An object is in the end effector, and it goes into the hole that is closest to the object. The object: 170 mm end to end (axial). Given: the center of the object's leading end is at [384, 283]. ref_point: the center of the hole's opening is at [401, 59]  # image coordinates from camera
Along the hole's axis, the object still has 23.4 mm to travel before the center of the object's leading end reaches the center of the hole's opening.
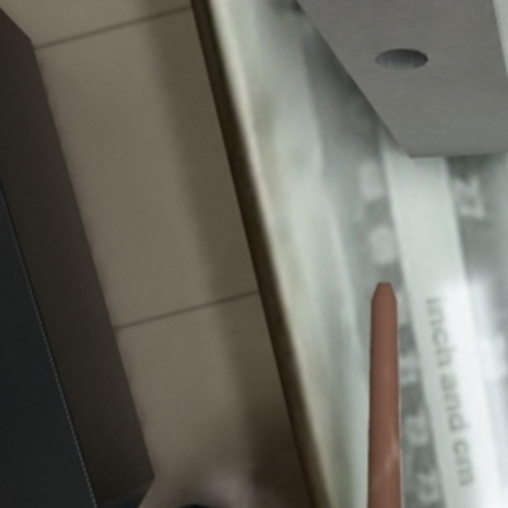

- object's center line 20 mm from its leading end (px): [384, 452]
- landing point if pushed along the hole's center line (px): [383, 65]

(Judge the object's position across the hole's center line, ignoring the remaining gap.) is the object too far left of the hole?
yes

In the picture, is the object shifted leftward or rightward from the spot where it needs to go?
It's shifted leftward.

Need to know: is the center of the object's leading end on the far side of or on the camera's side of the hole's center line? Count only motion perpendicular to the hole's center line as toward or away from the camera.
far side

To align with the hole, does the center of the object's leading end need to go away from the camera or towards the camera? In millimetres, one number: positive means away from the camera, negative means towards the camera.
-2
